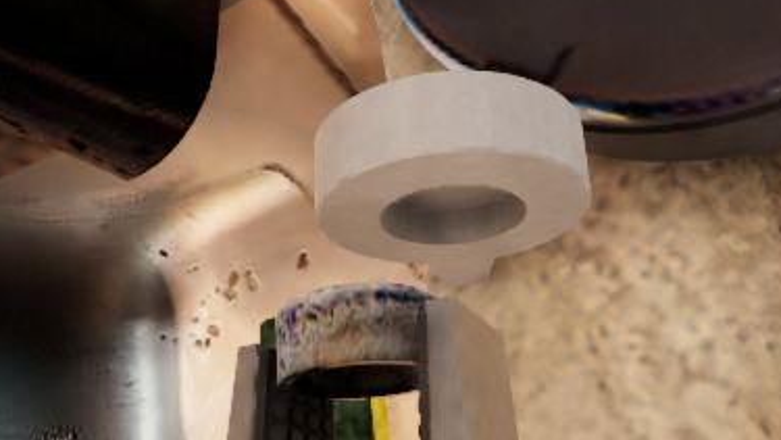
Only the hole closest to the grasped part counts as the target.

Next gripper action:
Shift the grasped part 18.8 mm right and 15.4 mm to the far side. Then guide it straight in.
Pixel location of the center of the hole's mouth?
(452, 217)
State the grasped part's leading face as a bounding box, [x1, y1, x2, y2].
[276, 280, 441, 328]
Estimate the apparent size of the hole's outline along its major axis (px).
148 px
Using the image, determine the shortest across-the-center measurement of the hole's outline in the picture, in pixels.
59 px
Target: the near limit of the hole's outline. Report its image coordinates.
(456, 184)
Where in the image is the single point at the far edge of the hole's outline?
(450, 245)
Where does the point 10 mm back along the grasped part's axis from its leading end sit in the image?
(363, 361)
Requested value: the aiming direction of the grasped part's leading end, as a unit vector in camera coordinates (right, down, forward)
[-0.09, -0.95, 0.29]
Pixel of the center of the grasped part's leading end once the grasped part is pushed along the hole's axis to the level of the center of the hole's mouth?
(356, 189)
